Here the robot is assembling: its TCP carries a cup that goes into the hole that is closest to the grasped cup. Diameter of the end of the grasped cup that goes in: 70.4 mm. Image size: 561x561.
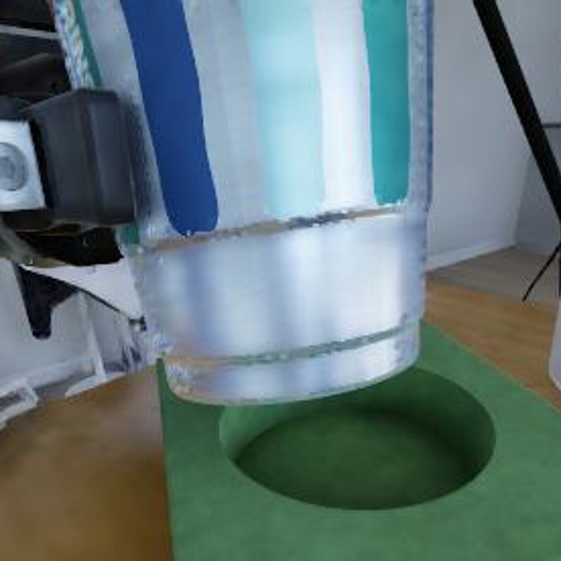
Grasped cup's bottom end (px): (292, 365)
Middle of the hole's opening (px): (351, 416)
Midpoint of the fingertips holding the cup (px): (315, 158)
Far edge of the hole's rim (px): (346, 357)
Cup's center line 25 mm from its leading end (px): (279, 270)
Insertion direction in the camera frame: [0.05, 0.85, 0.52]
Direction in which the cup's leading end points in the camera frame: [0.15, 0.94, 0.31]
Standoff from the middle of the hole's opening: 16.2 mm
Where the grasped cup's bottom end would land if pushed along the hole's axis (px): (294, 416)
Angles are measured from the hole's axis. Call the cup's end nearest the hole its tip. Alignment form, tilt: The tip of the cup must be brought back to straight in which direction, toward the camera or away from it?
The tip must be brought back 13° away from the camera.
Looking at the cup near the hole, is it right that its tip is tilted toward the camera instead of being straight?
Yes
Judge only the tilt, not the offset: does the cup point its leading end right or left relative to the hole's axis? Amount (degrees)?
7° right
